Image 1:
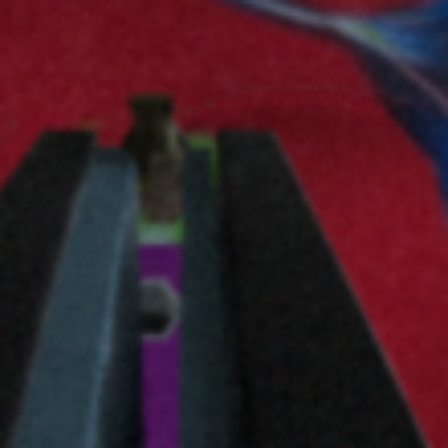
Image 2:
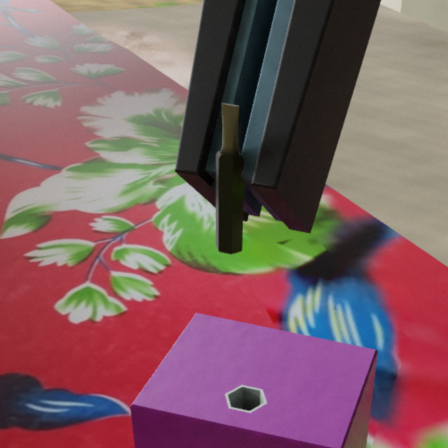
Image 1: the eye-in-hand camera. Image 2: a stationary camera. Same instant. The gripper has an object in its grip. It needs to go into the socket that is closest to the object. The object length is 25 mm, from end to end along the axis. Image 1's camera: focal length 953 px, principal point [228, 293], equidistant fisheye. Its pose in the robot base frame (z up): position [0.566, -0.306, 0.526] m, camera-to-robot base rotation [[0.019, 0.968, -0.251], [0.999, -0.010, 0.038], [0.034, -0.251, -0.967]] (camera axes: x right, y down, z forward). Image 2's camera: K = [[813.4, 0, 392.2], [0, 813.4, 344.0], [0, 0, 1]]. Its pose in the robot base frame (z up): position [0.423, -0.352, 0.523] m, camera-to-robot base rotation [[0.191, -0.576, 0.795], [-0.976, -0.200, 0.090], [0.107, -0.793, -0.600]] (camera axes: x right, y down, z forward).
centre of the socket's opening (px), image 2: [245, 398]
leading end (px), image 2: [228, 249]
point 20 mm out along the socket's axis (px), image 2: [245, 316]
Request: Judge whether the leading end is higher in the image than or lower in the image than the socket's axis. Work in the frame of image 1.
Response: higher
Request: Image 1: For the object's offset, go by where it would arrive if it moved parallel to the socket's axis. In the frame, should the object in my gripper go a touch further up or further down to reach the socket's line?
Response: down
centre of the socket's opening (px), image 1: [148, 309]
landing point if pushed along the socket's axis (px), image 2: [231, 398]
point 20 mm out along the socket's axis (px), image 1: [139, 262]
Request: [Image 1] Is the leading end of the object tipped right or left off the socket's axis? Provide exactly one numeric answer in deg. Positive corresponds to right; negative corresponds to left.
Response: -0.5
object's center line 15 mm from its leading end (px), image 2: [229, 166]
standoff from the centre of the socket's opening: 34 mm
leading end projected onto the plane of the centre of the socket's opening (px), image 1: [170, 301]
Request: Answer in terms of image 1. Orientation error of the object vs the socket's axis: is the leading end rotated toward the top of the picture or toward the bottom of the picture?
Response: up
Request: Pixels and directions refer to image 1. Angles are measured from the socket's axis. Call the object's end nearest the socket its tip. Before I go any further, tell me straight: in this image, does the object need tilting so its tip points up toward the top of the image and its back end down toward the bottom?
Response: No
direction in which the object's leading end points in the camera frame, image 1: [-0.04, 0.17, 0.98]
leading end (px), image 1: [161, 205]
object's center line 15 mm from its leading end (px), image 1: [155, 149]
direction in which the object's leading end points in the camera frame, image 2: [-0.12, 0.84, 0.53]
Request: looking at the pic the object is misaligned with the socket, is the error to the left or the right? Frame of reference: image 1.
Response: to the right
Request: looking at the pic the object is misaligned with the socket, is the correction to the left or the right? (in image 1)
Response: to the left
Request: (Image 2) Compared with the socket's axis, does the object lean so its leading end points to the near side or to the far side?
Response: near side
